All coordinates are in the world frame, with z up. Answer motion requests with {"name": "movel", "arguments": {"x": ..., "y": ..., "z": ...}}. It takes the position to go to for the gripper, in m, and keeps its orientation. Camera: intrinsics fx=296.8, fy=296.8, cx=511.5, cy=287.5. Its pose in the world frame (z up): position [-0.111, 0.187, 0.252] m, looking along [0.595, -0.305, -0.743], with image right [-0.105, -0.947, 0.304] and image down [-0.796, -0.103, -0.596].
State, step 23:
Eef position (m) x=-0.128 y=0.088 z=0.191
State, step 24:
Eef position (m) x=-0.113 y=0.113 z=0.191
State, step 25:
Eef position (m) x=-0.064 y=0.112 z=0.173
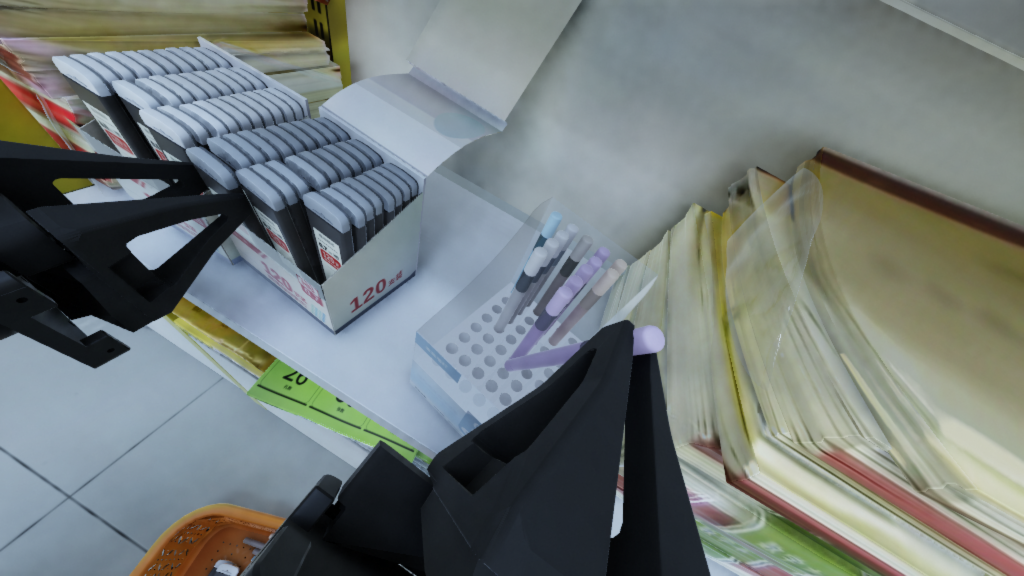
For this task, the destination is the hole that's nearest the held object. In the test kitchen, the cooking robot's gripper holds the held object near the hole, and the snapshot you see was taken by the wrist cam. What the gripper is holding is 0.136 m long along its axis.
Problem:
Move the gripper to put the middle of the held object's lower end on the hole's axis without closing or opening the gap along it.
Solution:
{"name": "movel", "arguments": {"x": -0.064, "y": 0.112, "z": 0.173}}
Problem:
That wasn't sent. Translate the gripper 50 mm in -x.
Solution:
{"name": "movel", "arguments": {"x": -0.114, "y": 0.112, "z": 0.173}}
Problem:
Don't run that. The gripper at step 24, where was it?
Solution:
x=-0.113 y=0.113 z=0.191
